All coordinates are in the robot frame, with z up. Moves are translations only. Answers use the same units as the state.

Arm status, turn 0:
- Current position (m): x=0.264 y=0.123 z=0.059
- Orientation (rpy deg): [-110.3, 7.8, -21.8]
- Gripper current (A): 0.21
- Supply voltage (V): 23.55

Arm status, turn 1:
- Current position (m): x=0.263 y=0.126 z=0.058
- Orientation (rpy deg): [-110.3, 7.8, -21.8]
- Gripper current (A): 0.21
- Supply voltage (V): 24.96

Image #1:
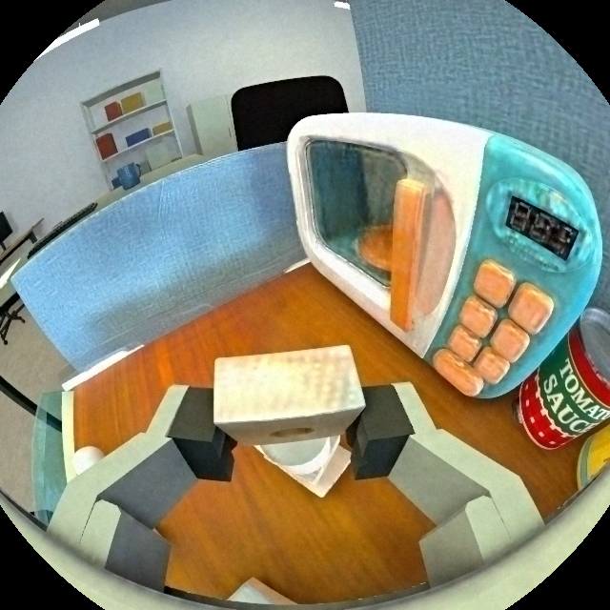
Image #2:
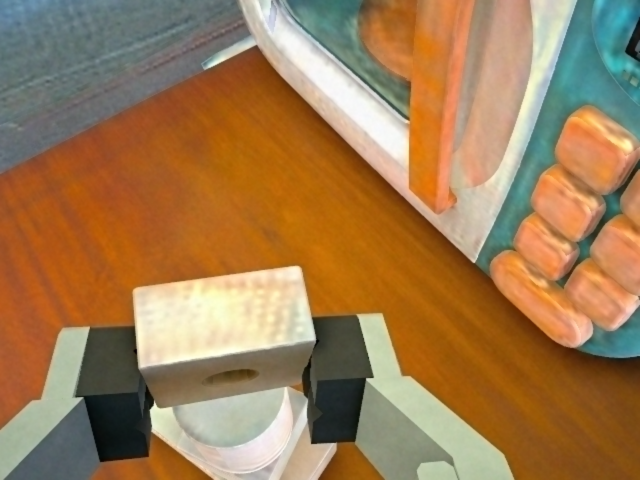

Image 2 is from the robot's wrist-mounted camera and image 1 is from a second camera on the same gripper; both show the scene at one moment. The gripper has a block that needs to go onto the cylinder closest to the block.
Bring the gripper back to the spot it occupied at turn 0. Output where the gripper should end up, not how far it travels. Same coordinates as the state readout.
x=0.264 y=0.123 z=0.059
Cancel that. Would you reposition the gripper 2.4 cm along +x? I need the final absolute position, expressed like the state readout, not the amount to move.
x=0.287 y=0.126 z=0.058
